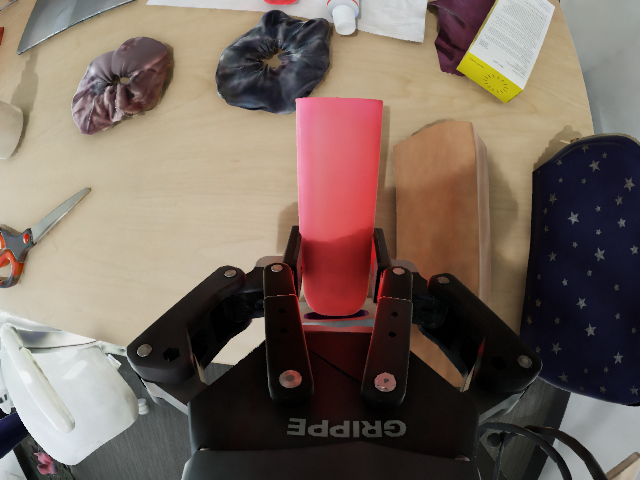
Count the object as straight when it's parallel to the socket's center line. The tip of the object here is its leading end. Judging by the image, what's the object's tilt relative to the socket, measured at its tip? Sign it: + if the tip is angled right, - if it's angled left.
-4.1°

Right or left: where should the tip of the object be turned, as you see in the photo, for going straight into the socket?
right

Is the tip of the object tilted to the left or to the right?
The tip is tilted to the left.

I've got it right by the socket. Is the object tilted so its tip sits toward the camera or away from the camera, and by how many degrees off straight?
Tip away from the camera, 18.6°
